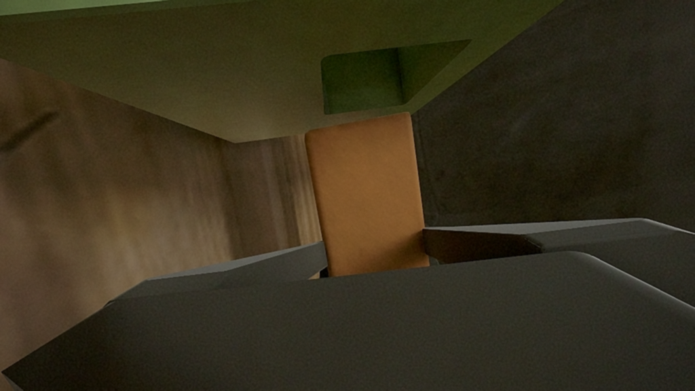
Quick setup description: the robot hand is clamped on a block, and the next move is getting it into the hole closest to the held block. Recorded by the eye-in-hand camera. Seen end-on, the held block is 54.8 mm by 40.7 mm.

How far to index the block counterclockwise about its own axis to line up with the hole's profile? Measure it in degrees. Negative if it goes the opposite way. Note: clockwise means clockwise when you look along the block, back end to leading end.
-10.4
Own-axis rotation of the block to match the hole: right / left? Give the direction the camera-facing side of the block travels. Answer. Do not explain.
right
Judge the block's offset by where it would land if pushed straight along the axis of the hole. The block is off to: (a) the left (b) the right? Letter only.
a
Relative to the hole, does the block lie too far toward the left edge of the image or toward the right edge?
It lies too far toward the left edge.
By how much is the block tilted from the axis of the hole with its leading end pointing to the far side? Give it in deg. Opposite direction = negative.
-1.3
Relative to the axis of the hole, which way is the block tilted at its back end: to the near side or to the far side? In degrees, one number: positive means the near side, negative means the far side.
-1.3
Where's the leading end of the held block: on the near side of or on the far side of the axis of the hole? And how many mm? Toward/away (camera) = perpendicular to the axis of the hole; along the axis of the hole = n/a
11.8 mm to the far side
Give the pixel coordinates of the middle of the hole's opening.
(376, 88)
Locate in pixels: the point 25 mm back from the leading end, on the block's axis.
(365, 182)
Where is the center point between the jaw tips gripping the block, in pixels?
(374, 246)
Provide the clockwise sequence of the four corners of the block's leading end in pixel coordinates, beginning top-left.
(302, 129), (410, 109), (393, 131), (327, 143)
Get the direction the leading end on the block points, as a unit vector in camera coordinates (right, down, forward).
[-0.16, -0.98, -0.12]
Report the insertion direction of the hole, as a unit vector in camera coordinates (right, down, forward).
[-0.15, -0.98, -0.09]
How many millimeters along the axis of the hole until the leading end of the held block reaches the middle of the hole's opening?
13.6 mm
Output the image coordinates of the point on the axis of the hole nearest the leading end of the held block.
(381, 121)
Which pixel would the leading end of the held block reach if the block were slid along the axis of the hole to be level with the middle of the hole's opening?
(353, 102)
